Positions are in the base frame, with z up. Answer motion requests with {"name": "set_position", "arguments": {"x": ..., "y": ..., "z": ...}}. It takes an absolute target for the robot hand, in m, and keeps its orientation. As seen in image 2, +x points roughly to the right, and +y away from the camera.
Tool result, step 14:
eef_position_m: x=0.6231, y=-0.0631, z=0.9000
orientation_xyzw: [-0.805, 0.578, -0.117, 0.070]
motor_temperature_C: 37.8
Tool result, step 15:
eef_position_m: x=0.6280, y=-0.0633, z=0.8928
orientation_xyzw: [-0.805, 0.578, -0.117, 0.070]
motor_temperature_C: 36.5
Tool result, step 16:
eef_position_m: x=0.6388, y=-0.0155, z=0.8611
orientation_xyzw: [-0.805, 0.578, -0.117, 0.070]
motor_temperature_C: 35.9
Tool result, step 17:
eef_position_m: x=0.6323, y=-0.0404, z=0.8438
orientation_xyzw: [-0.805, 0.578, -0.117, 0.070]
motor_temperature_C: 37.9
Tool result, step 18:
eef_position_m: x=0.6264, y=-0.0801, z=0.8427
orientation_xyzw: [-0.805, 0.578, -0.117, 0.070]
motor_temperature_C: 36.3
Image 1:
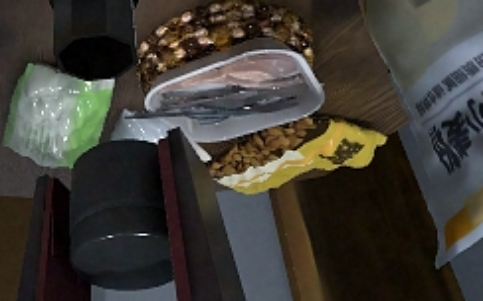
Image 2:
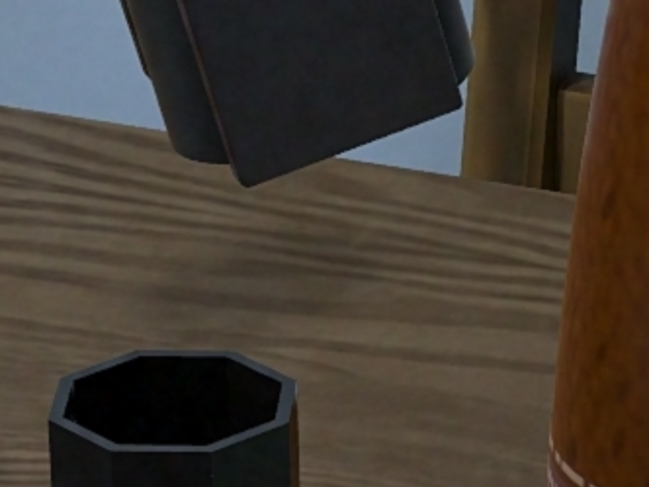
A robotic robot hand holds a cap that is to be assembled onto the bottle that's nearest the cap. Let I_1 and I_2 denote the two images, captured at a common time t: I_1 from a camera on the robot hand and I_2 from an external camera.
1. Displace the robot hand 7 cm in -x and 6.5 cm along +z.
{"name": "set_position", "arguments": {"x": 0.5564, "y": -0.0801, "z": 0.9077}}
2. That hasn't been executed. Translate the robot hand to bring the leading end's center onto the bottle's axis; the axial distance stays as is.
{"name": "set_position", "arguments": {"x": 0.6112, "y": -0.0849, "z": 0.8427}}
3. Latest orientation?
[-0.805, 0.578, -0.117, 0.070]
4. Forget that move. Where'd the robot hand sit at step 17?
x=0.6323, y=-0.0404, z=0.8438
